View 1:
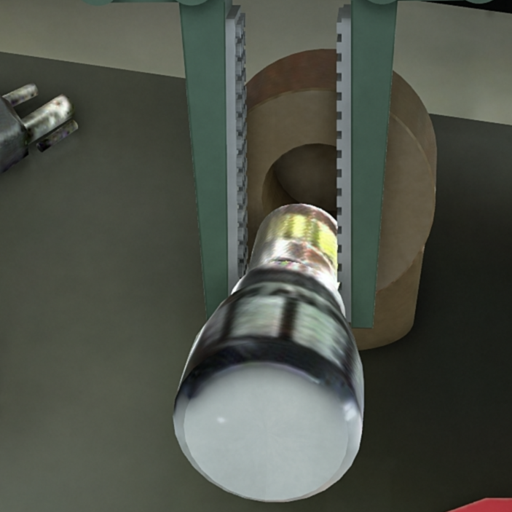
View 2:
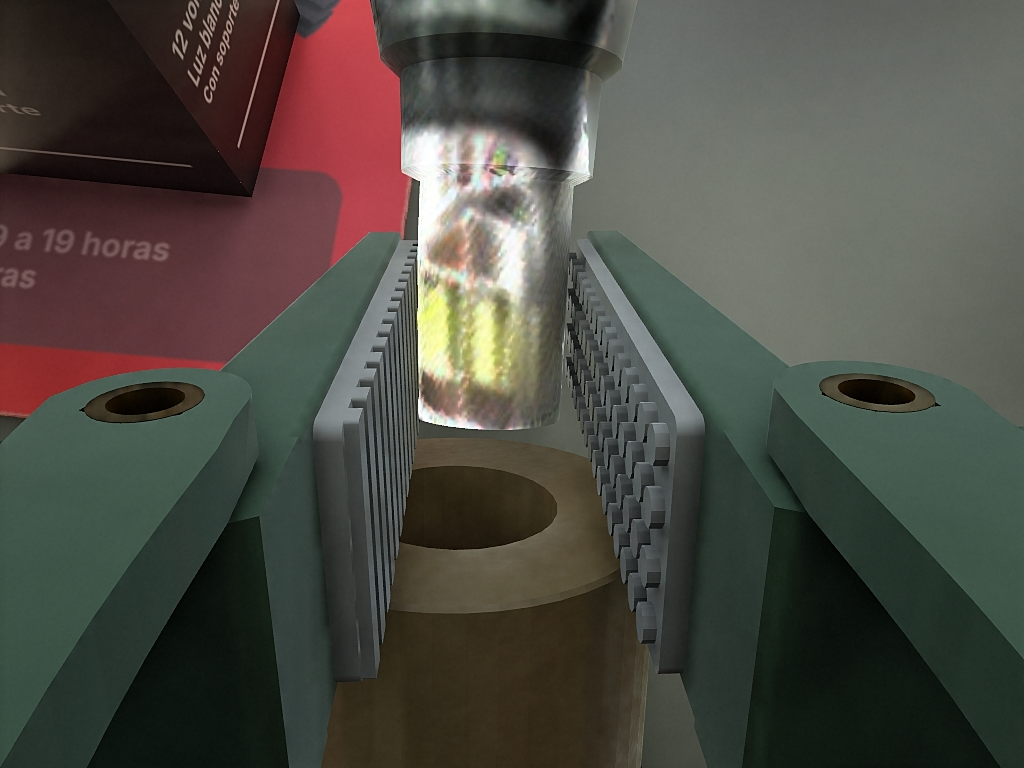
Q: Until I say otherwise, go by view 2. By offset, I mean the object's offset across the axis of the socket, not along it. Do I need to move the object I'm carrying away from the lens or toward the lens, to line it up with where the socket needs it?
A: I need to move it toward the lens.
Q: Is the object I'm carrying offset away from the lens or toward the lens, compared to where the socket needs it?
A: It's offset away from the lens.
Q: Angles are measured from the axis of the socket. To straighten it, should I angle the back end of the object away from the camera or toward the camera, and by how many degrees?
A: Toward the camera, 8 degrees
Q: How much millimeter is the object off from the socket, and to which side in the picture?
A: 3.8 mm to the right
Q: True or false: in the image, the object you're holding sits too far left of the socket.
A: False
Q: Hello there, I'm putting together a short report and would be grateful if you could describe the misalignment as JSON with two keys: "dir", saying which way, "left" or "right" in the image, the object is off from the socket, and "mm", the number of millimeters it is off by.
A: {"dir": "right", "mm": 3.8}
